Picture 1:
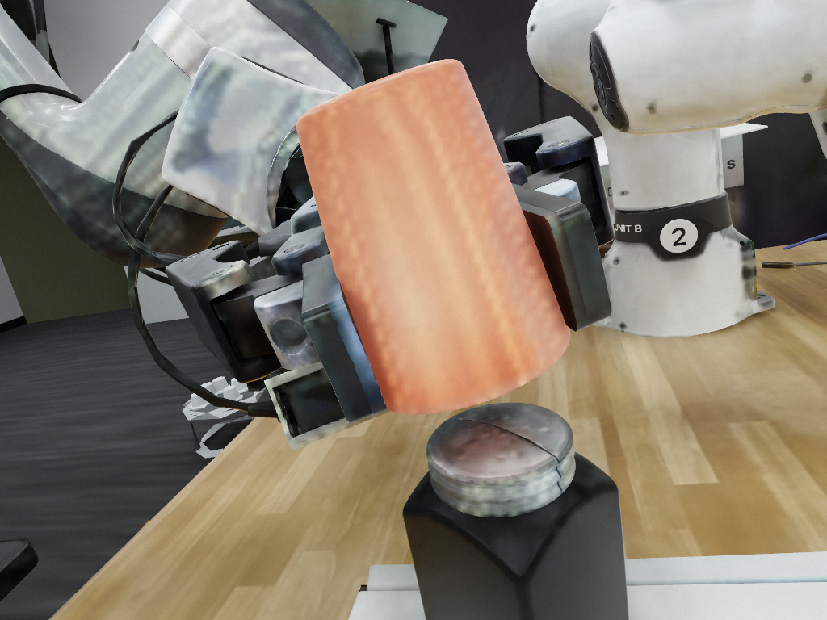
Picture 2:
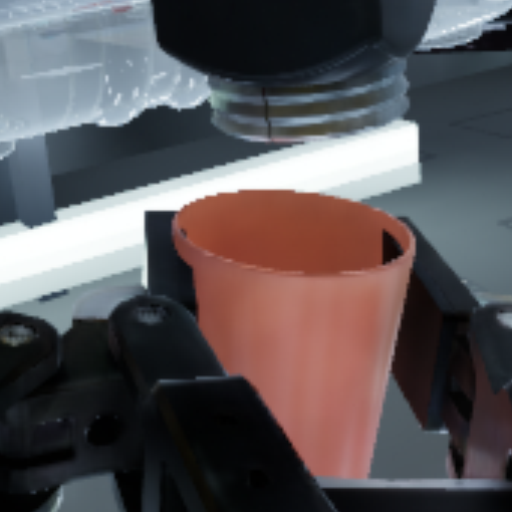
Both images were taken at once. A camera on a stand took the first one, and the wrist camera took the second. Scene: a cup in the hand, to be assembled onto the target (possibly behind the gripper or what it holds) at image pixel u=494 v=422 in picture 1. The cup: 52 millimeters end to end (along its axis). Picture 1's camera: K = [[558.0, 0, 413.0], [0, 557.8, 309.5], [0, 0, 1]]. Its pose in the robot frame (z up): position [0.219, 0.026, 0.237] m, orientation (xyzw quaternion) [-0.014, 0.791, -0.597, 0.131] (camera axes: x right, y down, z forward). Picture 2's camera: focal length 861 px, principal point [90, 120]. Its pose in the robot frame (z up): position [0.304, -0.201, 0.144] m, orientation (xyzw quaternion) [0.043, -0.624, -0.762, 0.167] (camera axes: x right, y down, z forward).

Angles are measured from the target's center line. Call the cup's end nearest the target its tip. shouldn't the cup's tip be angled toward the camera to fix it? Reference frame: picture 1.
yes
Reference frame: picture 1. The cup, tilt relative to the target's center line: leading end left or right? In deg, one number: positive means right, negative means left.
8
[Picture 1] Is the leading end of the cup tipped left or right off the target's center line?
Right
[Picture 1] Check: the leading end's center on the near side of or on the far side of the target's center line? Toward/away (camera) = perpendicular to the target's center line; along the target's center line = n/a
Near side
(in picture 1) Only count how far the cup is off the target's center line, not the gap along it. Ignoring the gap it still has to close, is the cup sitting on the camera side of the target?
Yes
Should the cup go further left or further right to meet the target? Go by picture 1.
right
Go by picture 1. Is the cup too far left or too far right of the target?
left
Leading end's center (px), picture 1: [467, 359]
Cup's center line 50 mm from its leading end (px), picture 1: [380, 102]
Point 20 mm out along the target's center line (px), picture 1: [478, 334]
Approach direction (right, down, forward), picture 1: [0.19, 0.95, 0.25]
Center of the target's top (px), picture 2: [311, 131]
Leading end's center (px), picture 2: [291, 223]
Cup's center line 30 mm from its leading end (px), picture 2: [282, 382]
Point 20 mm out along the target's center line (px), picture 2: [322, 246]
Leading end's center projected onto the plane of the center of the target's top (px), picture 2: [281, 128]
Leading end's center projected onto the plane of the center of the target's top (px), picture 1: [480, 435]
